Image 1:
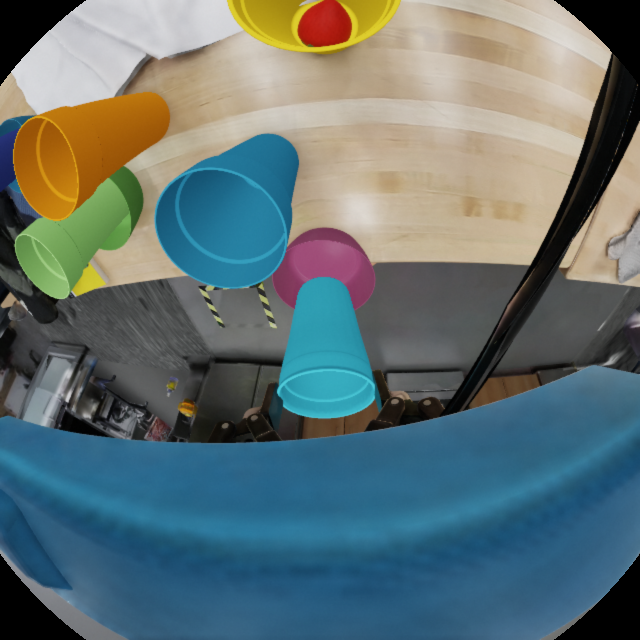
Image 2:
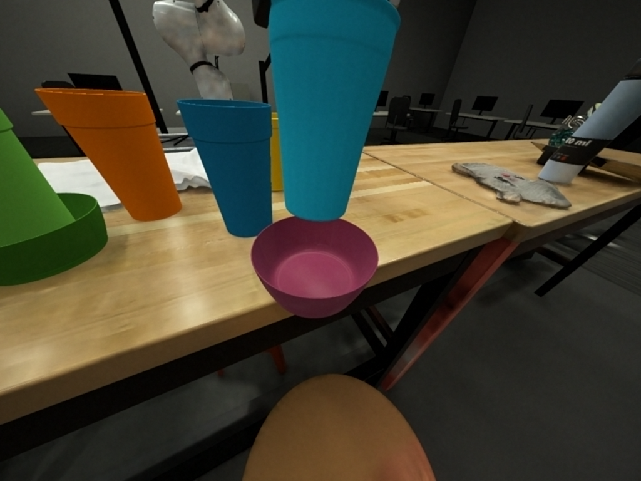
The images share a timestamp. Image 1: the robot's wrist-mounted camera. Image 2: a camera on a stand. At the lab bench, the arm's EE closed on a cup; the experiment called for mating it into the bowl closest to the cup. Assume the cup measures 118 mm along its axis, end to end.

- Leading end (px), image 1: (323, 296)
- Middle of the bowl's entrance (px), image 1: (323, 283)
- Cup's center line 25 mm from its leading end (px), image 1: (324, 312)
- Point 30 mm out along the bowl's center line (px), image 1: (322, 301)
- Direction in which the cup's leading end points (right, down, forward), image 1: [-0.01, -0.70, 0.71]
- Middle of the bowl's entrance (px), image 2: (315, 246)
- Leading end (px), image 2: (315, 209)
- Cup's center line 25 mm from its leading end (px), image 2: (318, 181)
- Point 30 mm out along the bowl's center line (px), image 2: (317, 219)
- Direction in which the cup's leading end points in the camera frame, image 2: [-0.10, 0.84, 0.53]
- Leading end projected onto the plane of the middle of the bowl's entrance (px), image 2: (314, 238)
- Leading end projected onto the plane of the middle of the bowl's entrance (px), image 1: (325, 275)
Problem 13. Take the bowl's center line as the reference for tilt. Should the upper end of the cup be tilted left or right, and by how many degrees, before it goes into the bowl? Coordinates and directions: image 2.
Left, 2.2 degrees
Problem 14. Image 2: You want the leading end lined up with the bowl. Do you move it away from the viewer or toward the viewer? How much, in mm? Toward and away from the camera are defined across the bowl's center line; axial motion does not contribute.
11.4 mm toward
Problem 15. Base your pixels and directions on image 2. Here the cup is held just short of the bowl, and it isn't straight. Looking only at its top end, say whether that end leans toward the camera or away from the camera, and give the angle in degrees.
Away from the camera, 5.5°
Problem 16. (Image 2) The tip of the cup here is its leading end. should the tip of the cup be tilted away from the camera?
yes
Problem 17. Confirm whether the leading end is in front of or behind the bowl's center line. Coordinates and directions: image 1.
In front
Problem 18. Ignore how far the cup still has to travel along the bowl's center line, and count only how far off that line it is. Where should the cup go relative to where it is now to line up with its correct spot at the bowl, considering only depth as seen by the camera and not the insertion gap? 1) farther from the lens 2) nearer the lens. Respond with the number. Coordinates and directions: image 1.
1
